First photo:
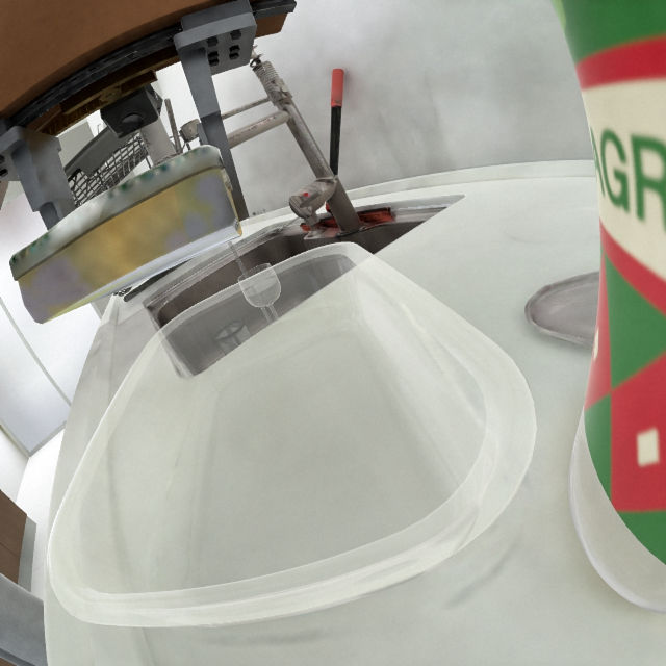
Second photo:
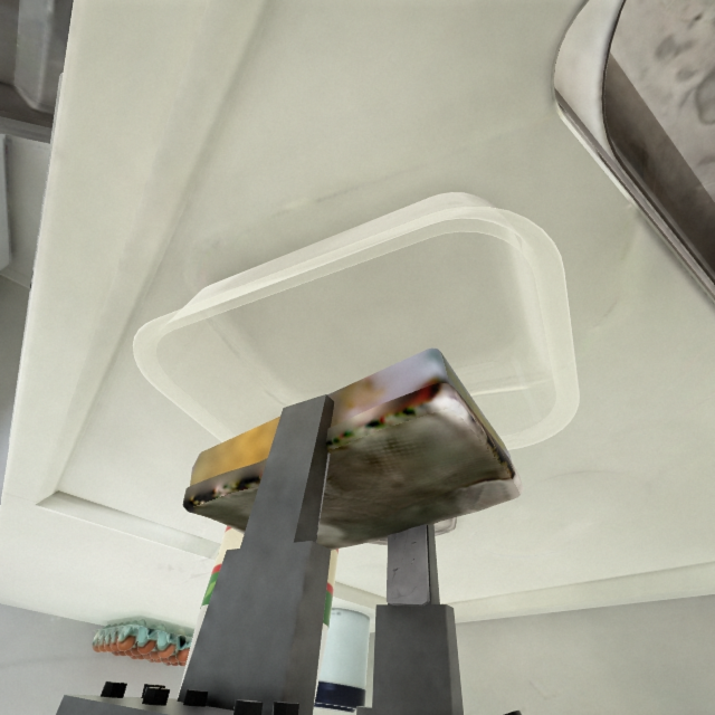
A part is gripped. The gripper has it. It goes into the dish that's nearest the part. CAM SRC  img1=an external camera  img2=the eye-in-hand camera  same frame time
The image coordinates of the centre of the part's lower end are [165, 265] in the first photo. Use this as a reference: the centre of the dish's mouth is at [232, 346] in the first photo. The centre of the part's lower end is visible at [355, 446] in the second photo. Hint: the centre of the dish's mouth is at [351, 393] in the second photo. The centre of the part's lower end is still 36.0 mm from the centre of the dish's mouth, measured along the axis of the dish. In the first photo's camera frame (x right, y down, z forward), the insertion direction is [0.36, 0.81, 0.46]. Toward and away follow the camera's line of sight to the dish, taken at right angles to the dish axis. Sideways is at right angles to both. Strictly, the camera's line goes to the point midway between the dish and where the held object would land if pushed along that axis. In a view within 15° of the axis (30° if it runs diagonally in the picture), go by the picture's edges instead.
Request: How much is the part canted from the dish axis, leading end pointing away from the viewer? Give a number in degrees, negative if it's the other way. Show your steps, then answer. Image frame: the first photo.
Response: If it were straight, the part would be seen about 87° from end-on
It's seen about 93° from end-on
Its rear end leans 93 - 87 = 6° away from the viewer, so its leading end points toward the viewer
=> -6
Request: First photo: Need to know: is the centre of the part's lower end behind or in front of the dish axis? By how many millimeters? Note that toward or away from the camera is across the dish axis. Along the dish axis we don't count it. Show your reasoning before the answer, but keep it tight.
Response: The first photo: leading end at [165, 265], dish at [232, 346]
The second photo: leading end at [355, 446], dish at [351, 393]
Let g be the gap along the axis, d the offset away from the first photo's camera, and s the offset to the right in the first photo
s ≈ -6.6 mm
In the first photo it looks 38.9 mm out along the axis: 0.93 g + 0.37 d + 0.01 s = 38.9
In the second photo it looks 18.4 mm out along the axis: 0.78 g - 0.48 d + 0.39 s = 18.4
Solving: g = 36.0 mm, d = 14.8 mm
=> behind, 14.8 mm
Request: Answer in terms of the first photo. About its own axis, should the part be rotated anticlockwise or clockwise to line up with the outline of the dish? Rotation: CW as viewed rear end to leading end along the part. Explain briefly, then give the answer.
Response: Across its leading end, its midline runs from [98, 300] to [243, 231]
Matched to the dish, that would run from [101, 298] to [242, 230]
So it's rolled about 6° anticlockwise
=> clockwise
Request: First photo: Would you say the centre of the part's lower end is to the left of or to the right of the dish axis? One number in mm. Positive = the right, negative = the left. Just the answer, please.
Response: -6.6
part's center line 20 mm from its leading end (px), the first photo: [146, 216]
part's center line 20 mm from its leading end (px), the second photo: [358, 500]
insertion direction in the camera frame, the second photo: [0.11, -0.71, 0.69]
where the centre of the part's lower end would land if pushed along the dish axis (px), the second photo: [364, 372]
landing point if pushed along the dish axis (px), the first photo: [211, 344]
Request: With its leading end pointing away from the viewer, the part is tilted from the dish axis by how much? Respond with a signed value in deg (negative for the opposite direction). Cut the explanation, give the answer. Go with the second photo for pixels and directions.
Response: 1
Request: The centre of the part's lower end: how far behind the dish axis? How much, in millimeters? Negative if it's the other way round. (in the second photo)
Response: -15.8
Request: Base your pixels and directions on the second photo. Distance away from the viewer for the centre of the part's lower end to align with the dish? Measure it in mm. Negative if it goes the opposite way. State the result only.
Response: 15.8
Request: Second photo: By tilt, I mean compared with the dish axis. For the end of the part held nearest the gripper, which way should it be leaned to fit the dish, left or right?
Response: left
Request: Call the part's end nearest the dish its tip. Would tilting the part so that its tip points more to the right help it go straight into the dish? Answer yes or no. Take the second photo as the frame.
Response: yes
